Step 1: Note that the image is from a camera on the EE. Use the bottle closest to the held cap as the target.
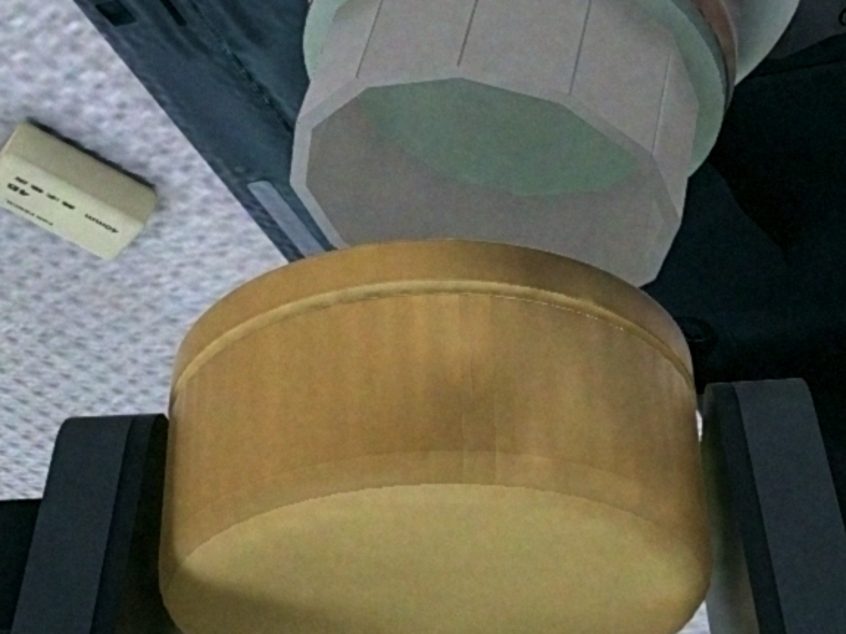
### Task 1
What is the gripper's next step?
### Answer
Tilt the held cap's tail end 14 degrees to the left, pivoting on its leading end. Shift the held cap 0.8 mm further from the camera. Then push it straight on.
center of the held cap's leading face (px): (433, 387)
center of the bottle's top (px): (479, 202)
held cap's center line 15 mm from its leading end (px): (436, 570)
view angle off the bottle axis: 53 degrees
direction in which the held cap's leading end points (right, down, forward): [-0.03, -0.79, 0.61]
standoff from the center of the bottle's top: 19.1 mm
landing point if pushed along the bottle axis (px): (482, 197)
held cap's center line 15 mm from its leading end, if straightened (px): (387, 564)
